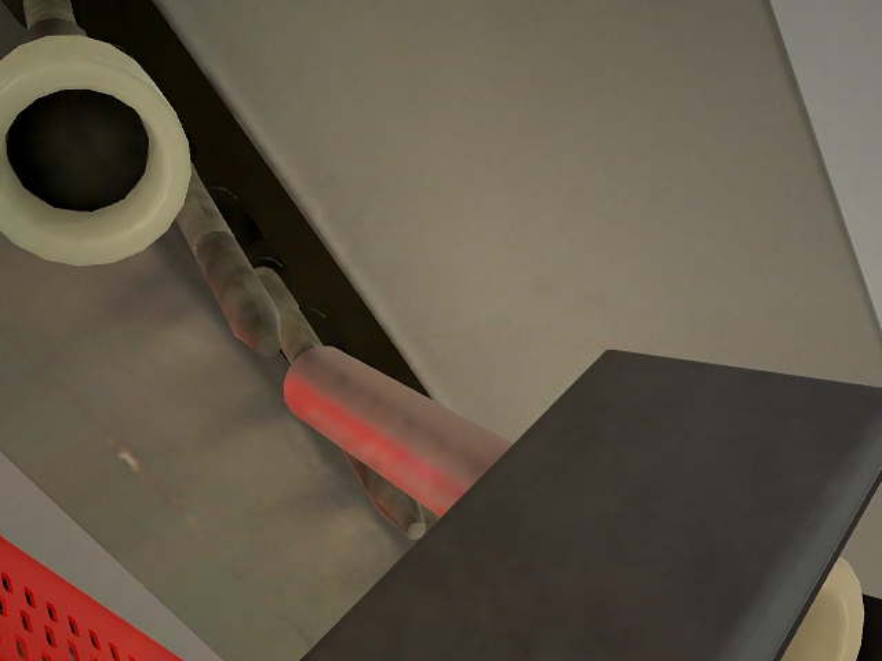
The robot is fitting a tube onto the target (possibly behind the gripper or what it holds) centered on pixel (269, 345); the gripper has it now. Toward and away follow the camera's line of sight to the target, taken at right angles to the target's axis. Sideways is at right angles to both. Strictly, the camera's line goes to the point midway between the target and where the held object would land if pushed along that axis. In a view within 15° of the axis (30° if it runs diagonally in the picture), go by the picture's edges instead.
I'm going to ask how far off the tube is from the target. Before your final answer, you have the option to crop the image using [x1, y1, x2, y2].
[190, 260, 430, 500]
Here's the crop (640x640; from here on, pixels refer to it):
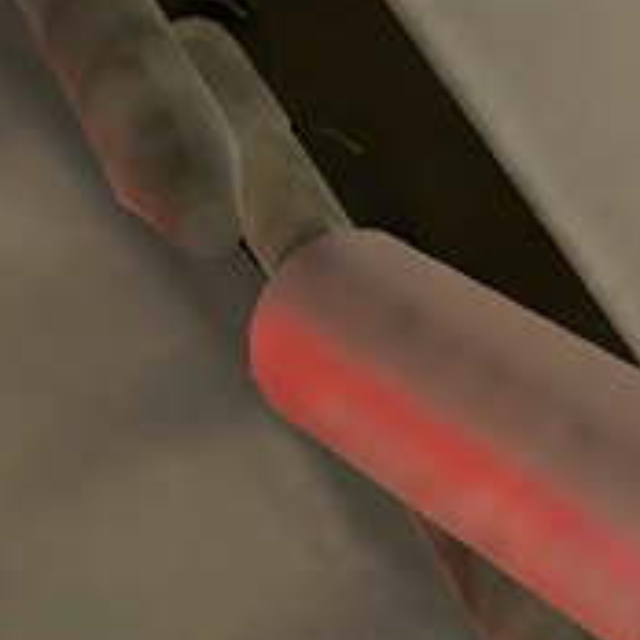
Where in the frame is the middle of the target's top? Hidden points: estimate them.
(210, 228)
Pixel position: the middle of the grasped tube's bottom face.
(344, 329)
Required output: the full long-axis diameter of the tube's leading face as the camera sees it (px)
212
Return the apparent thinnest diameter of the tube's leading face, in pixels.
175
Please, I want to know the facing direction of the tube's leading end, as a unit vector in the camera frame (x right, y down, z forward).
[-0.56, -0.24, 0.80]
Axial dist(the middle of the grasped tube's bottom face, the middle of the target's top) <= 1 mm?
no
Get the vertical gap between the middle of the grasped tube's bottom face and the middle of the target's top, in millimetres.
17.9
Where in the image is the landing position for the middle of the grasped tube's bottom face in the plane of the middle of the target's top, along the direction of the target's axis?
(272, 210)
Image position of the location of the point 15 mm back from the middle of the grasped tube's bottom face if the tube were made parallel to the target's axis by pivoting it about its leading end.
(417, 449)
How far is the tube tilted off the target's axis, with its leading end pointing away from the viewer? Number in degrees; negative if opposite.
0
